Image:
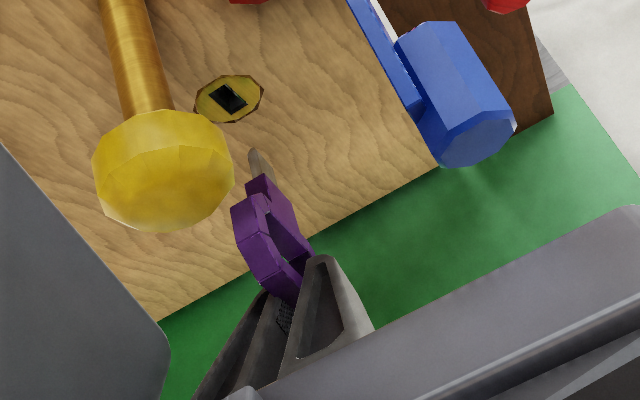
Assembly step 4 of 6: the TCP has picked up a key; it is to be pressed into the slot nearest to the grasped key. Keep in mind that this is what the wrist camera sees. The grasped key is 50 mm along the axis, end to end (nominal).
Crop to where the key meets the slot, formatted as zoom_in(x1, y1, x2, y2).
zoom_in(110, 60, 340, 290)
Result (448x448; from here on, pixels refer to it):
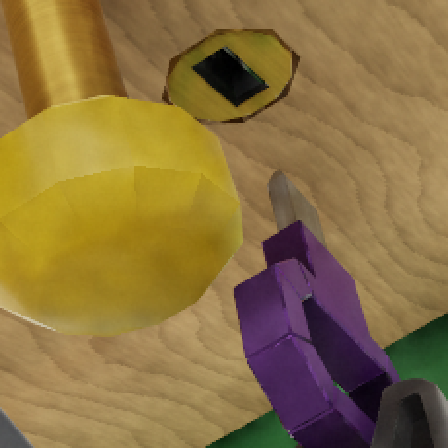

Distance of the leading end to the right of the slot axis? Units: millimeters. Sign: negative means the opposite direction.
3

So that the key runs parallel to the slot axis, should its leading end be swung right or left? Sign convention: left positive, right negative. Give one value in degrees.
4

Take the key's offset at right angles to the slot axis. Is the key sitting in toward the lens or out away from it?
out

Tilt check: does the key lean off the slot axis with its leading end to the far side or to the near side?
far side

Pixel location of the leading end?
(289, 187)

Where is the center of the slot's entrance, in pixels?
(230, 77)

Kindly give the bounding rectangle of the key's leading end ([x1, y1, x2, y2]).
[266, 164, 312, 209]

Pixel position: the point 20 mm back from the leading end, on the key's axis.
(314, 285)

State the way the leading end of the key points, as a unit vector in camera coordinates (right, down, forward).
[-0.23, -0.68, 0.70]

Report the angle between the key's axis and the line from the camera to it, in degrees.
40

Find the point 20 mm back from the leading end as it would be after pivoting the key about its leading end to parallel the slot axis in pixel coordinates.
(332, 305)

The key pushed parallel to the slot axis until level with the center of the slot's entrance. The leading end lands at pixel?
(256, 96)
